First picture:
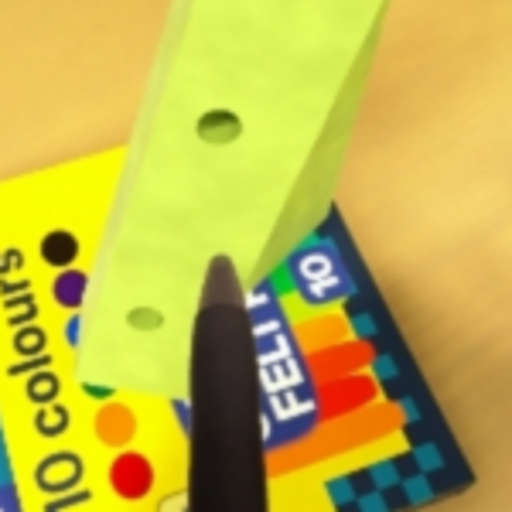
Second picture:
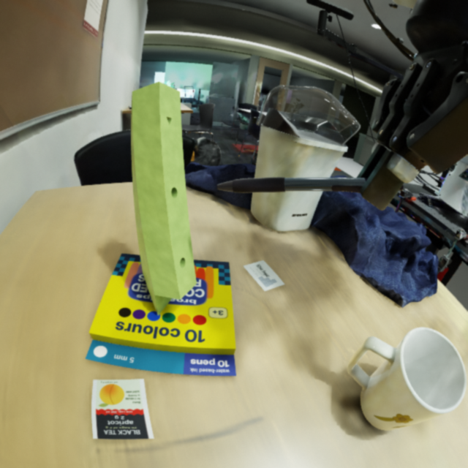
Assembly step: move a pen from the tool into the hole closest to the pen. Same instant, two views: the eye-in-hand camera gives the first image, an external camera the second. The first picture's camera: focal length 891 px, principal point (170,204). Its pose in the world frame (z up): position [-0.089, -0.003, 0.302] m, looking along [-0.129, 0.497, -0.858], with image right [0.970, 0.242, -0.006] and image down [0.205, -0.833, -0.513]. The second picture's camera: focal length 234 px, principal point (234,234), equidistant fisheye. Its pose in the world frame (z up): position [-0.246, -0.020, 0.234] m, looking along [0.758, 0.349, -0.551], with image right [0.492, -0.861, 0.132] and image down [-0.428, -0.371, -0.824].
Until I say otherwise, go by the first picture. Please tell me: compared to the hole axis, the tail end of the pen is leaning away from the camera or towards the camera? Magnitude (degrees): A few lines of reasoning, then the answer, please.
If it were straight, the pen would be seen about 46° from end-on
It's seen about 46° from end-on
Its tail end leans 46 - 46 = 0°
Answer: 0°
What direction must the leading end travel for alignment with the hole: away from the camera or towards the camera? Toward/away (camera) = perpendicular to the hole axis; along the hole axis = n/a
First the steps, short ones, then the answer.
The first picture: leading end at (221,260), hole at (218,127)
The second picture: leading end at (217,186), hole at (174,192)
Let g be the gap along the axis, d the offset away from the first picture's camera, and s the offset to the right in the first picture
s ≈ -0.3 mm
In the first picture it looks 23.2 mm out along the axis: 0.61 g + 0.79 d = 23.2
In the second picture it looks -2.6 mm across the axis (down is positive): 0.92 d - 0.38 s = -2.6
Solving: g = 41.9 mm, d = -2.9 mm
Answer: Away
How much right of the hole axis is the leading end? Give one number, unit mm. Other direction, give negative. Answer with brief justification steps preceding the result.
Leading end at (221,260), hole at (218,127)
Gap along the axis ≈ 41.7 mm
Pushed straight in, it lands at (216,116)
Its miss has a component of 1.6 px left
Scale that way ≈ 4.76 px/mm
Offset = 1.6 / 4.76 = 0.3 mm
Answer: -0.3
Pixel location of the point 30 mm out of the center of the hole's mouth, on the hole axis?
(221,226)
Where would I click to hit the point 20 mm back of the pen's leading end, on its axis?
(223,352)
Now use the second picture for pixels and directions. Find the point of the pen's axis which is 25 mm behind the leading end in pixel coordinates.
(248,185)
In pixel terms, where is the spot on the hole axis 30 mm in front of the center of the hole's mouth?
(205,190)
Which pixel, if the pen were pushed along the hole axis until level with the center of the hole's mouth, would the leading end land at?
(173,189)
